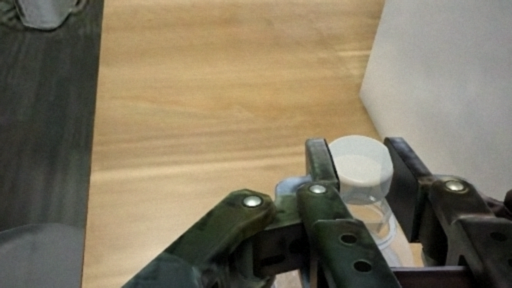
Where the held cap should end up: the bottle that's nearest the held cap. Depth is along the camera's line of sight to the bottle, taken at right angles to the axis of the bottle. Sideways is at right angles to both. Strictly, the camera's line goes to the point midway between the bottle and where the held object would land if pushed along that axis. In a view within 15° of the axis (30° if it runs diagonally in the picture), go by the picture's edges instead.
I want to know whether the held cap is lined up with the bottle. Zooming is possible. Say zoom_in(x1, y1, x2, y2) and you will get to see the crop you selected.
zoom_in(290, 120, 450, 280)
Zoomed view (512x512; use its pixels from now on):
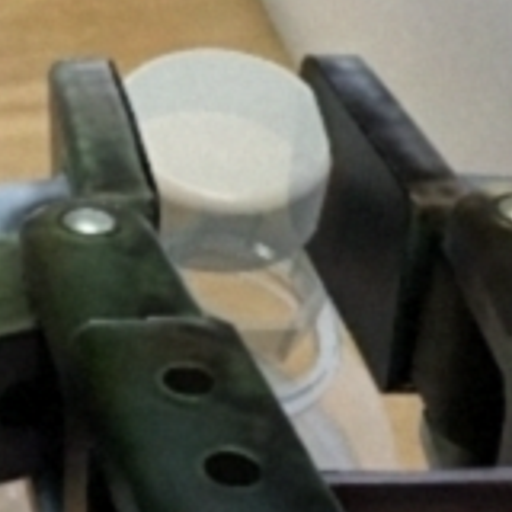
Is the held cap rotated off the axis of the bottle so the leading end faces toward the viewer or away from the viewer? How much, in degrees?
1° toward
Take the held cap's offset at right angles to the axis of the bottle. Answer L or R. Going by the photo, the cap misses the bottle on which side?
L
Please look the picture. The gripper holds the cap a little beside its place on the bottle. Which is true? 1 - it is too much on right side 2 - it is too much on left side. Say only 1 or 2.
2
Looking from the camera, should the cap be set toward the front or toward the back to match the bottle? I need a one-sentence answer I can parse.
It should be set toward the back.
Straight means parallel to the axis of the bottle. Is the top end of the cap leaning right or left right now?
Left
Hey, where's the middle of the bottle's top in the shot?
(249,266)
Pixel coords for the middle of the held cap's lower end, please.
(209,188)
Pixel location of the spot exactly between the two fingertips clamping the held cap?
(200,127)
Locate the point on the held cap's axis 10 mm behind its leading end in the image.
(219,127)
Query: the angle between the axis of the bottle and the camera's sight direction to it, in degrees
40
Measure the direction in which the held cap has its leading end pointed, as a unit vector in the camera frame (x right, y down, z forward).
[0.04, 0.73, 0.68]
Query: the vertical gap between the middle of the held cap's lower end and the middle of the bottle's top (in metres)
0.017
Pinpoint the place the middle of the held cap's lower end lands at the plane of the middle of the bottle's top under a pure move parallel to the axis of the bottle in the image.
(179,276)
